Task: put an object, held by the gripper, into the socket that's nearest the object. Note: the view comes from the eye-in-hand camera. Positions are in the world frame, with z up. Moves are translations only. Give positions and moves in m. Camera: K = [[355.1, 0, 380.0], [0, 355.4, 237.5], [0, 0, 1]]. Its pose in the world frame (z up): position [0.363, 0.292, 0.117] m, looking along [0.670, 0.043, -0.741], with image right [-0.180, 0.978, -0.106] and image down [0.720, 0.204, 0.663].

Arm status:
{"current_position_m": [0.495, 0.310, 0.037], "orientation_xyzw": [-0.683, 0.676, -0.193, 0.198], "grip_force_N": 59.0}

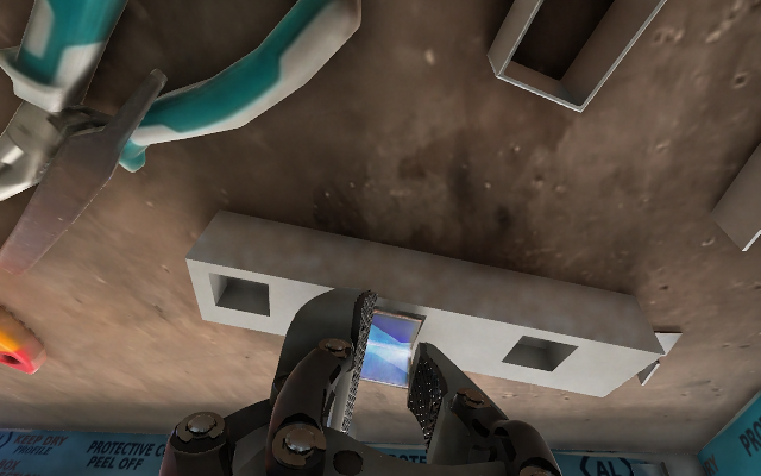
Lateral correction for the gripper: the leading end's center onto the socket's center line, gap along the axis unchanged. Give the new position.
[0.495, 0.310, 0.037]
